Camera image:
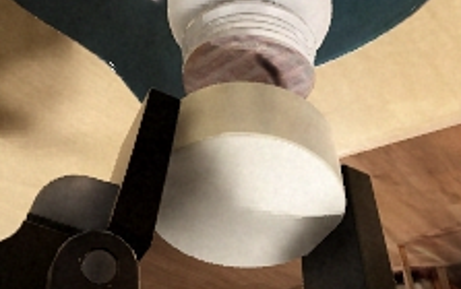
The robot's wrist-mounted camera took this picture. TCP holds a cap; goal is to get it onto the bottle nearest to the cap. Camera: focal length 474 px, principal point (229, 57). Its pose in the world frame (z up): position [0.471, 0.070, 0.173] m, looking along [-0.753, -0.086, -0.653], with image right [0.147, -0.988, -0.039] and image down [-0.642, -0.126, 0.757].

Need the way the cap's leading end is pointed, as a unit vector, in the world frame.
[-0.26, -0.05, -0.96]
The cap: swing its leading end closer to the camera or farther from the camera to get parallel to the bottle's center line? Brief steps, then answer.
If it were straight, the cap would be seen about 61° from end-on
It's seen about 45° from end-on
Its tail end leans 61 - 45 = 16° closer to the camera, so its leading end points farther from the camera
=> closer
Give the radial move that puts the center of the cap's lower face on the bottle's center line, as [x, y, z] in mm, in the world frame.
[-0.4, -0.1, 0.0]
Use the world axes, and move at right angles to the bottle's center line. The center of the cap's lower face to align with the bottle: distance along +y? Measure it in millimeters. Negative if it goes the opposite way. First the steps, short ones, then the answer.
Move right ≈ 0.1 mm, along [0.16, -0.99, 0.00]
Move farther from the camera ≈ 0.4 mm, along [-0.99, -0.16, 0.00]
y: 0.1 × -0.99 + 0.4 × -0.16 = -0.2 mm
=> -0.2
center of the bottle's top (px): (246, 83)
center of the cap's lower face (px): (244, 153)
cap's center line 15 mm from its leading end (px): (242, 202)
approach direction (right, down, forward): [0.04, -0.76, 0.65]
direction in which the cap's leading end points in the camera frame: [0.05, -0.56, 0.83]
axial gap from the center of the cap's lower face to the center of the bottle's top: 21.6 mm
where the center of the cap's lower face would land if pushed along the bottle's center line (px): (245, 83)
